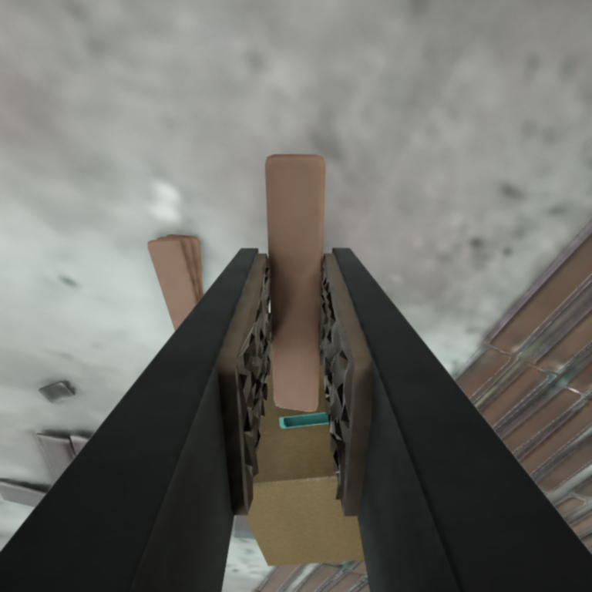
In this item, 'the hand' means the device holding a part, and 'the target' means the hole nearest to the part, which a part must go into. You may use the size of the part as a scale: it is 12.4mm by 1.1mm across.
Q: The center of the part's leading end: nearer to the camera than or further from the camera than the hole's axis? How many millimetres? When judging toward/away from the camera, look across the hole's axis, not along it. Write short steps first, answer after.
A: Leading end at (295, 409), hole at (307, 420)
Gap along the axis ≈ 10.3 mm
Pushed straight in, it lands at (302, 434)
Its miss has a component of 12.4 px nearer to the camera
Scale that way ≈ 2.74 px/mm
Offset = 12.4 / 2.74 = 4.5 mm
Answer: 4.5 mm nearer
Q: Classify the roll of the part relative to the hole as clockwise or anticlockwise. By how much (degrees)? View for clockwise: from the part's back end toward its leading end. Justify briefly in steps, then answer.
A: Across its leading end, its midline runs from (274, 407) to (316, 412)
Matched to the hole, that would run from (274, 409) to (316, 410)
So it's rolled about 9° clockwise
Answer: 9° clockwise
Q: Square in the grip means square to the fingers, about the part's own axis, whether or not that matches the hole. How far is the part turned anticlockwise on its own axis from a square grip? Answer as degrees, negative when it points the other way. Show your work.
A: Across its leading end, its midline runs from (274, 407) to (316, 412)
Square in the fingers, that would run from (274, 409) to (316, 409)
So it's rolled about 11° clockwise
Answer: -11
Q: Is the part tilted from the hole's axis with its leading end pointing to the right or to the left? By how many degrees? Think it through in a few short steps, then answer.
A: Leading end at (295, 409)
50 mm back along its center line: (294, 231)
If it were straight, that would be at (250, 242)
The difference has a component of 45.7 px to the right
At about 4.74 px/mm, that's 45.7 / 4.74 = 9.6 mm
Its back end leans asin(9.6 / 50) = 11° that way, so its leading end points to the left
Answer: 11° left
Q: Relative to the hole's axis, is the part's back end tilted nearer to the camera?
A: no
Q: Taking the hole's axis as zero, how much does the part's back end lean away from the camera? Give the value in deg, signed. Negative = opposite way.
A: 3
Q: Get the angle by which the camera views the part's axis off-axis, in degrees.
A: 47
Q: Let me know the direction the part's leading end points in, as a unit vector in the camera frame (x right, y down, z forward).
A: [0.00, 0.91, 0.42]
